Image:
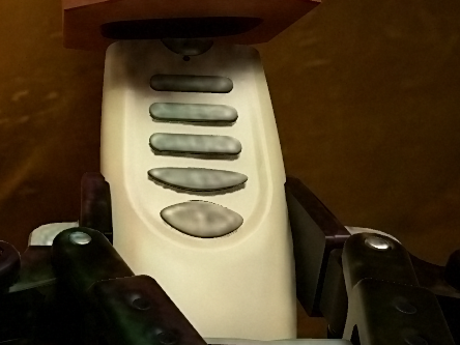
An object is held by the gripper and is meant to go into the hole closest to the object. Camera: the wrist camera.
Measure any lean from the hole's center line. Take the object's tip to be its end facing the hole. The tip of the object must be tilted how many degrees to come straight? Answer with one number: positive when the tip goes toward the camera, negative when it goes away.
+29°
